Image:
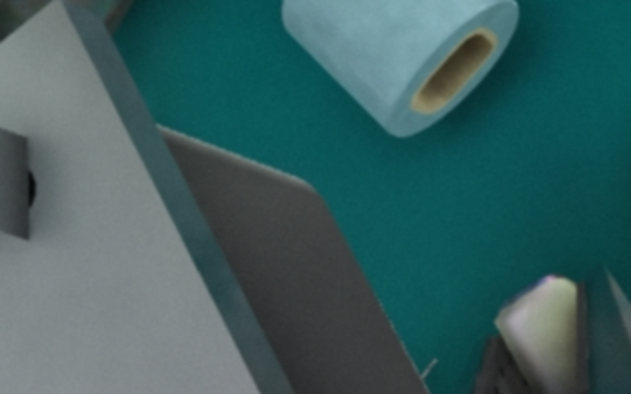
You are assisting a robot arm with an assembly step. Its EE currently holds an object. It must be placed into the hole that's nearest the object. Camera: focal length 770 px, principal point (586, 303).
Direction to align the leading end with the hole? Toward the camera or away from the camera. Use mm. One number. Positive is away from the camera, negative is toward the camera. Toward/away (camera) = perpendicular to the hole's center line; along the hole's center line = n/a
-1

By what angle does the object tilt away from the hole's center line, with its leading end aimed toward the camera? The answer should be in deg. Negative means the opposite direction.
-15

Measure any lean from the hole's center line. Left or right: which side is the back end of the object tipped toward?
Left

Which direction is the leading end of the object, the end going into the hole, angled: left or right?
right

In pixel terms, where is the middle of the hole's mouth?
(455, 72)

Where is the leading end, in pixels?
(531, 294)

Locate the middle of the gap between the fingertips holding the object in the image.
(571, 355)

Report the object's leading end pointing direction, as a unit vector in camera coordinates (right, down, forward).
[-0.50, -0.84, 0.22]

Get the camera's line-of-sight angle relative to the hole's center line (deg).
73

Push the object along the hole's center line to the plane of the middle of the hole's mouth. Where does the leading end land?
(384, 147)
